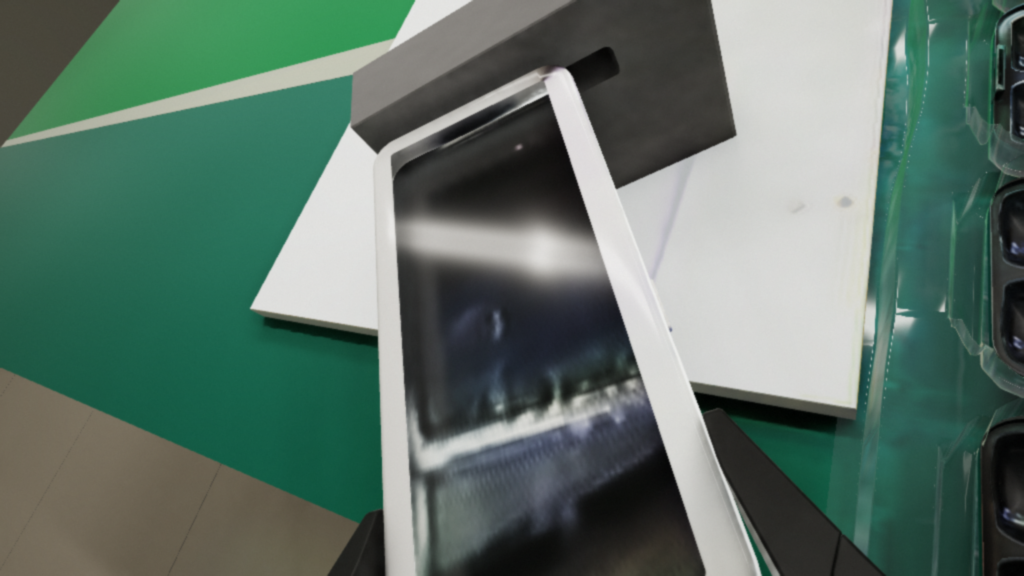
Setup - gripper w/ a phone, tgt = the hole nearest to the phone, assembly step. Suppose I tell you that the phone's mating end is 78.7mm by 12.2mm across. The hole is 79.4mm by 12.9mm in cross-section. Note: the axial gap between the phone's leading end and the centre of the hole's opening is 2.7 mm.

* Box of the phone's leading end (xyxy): [381, 60, 560, 163]

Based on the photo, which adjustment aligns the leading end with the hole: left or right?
Right

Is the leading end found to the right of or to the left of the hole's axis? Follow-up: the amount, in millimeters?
Left, 17.7 mm
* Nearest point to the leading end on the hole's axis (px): [517, 114]

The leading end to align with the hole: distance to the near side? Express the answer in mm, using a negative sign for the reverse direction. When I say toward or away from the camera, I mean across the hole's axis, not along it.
-4.0

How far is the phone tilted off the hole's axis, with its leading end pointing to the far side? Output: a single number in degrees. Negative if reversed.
-1
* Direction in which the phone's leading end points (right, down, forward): [-0.16, -0.81, 0.56]
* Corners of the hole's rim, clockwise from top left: [419, 145], [610, 43], [621, 72], [437, 166]

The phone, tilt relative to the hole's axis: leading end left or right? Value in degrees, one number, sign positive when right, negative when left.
-1

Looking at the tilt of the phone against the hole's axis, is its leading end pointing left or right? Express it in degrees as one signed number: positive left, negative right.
1
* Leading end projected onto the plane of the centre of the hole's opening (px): [468, 110]
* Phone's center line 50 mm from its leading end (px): [488, 216]
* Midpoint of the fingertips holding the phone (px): [532, 477]

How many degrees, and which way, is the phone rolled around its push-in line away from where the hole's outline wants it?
3° clockwise.

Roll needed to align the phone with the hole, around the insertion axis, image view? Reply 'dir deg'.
ccw 3
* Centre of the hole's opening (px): [516, 110]
